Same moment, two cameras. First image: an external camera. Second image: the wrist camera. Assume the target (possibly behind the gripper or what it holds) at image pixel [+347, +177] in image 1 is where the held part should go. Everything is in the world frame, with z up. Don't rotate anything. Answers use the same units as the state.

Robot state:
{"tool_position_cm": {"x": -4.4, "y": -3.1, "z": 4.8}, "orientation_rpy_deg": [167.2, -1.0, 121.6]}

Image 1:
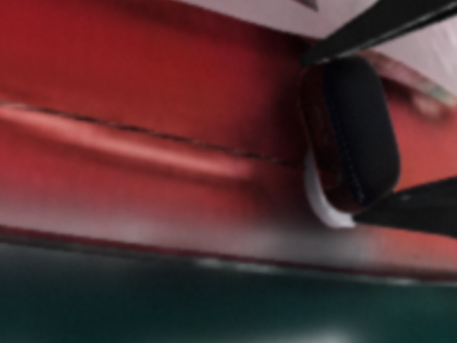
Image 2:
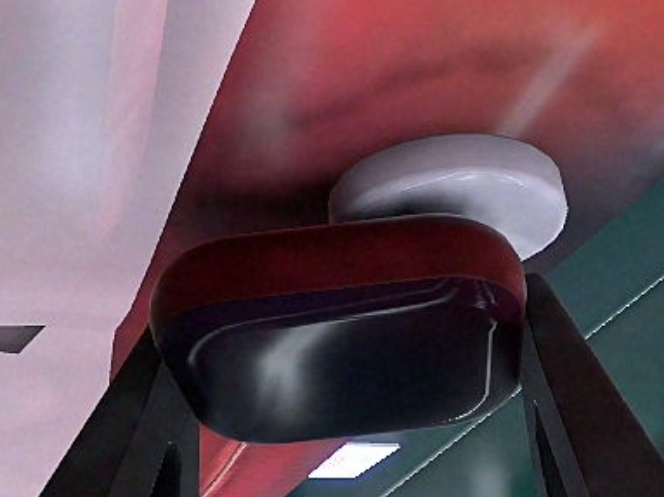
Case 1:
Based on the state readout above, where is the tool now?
{"x": -4.4, "y": -3.1, "z": 4.8}
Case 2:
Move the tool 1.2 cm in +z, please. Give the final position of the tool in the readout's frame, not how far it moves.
{"x": -4.4, "y": -3.1, "z": 6.0}
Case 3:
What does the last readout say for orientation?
[167.2, -1.0, 121.6]
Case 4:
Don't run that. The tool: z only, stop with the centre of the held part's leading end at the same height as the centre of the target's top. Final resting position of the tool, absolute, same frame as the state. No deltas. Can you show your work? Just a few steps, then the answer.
Now at {"x": -4.4, "y": -3.1, "z": 4.8}
Move by {"x": 0.0, "y": 0.0, "z": -0.4}
x: -4.4 + 0.0 = -4.4
y: -3.1 + 0.0 = -3.1
z: 4.8 - 0.4 = 4.4
So: {"x": -4.4, "y": -3.1, "z": 4.4}
